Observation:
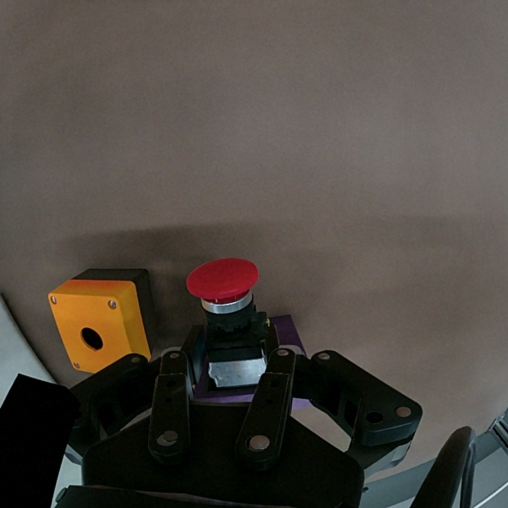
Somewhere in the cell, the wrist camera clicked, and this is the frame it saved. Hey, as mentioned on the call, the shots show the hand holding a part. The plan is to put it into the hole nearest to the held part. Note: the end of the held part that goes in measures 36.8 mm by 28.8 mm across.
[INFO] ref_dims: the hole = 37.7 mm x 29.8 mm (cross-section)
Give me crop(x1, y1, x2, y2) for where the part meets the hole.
crop(170, 230, 390, 450)
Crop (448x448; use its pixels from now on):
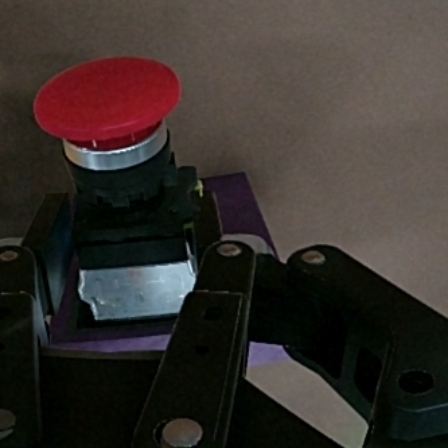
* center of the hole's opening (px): (133, 293)
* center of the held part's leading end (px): (145, 289)
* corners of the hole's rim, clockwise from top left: (82, 271), (184, 260), (192, 317), (75, 328)
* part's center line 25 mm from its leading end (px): (134, 236)
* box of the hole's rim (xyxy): [75, 260, 192, 328]
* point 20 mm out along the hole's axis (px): (123, 249)
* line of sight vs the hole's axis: 48.0°
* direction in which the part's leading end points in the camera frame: [0.11, 0.92, 0.37]
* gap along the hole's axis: 1.7 mm
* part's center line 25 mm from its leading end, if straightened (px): (134, 231)
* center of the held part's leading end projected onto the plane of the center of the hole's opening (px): (146, 292)
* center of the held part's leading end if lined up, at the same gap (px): (132, 290)
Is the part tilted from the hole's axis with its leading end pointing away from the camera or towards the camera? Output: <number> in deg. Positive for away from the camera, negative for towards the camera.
5.8
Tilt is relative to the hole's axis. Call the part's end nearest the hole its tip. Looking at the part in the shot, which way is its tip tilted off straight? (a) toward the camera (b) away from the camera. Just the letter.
b
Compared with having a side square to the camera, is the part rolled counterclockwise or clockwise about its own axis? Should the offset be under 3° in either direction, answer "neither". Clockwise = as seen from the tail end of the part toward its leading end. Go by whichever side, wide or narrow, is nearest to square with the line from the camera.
clockwise
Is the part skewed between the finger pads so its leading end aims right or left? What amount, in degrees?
4.6° right
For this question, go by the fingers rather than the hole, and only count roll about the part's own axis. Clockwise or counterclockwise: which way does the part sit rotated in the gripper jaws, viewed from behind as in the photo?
Counterclockwise
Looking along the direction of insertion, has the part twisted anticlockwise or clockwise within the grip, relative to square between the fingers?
anticlockwise
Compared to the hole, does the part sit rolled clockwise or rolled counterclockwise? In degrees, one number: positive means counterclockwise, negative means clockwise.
-1.2
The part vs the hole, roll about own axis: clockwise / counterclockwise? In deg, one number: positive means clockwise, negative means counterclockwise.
1.2
